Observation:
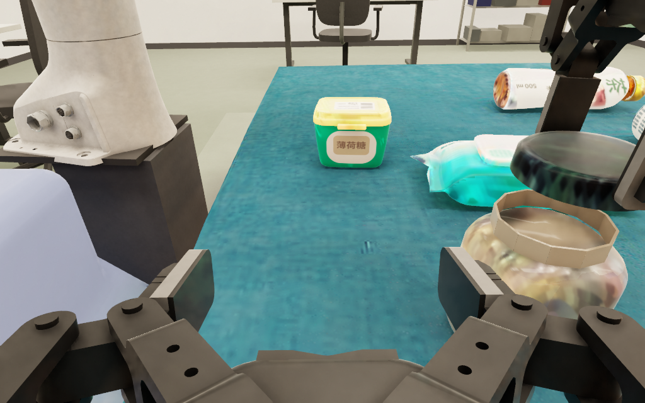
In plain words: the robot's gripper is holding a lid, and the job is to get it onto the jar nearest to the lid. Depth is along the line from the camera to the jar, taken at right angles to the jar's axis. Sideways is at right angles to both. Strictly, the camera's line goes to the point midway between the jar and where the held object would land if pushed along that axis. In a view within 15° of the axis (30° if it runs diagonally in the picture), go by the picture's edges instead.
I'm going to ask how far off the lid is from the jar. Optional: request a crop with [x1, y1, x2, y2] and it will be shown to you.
[375, 70, 645, 340]
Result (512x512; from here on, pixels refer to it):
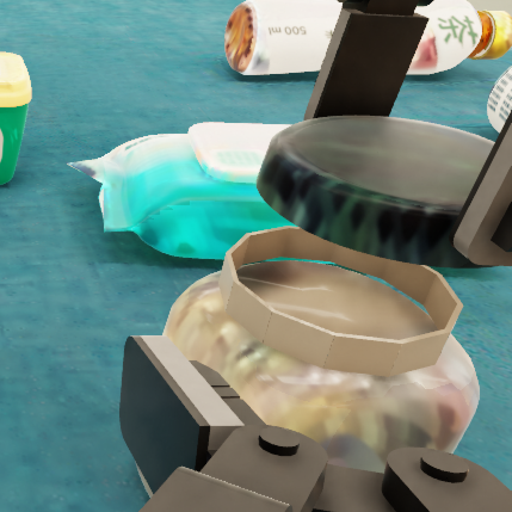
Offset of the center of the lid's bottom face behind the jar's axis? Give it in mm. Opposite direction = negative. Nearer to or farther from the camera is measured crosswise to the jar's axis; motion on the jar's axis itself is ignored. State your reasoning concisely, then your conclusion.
Bottom at [387, 204], jar at [338, 277]
Gap along the axis ≈ 23.9 mm
Pushed straight on, it lands at [360, 276]
Its miss has a component of 7.1 px away from the viewer
Scale that way ≈ 1.65 px/mm
Offset = 7.1 / 1.65 = 4.3 mm
Answer: 4.3
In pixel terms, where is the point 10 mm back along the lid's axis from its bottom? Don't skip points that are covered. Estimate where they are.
[400, 171]
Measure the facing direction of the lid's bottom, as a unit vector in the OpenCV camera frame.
[-0.02, 0.85, 0.52]
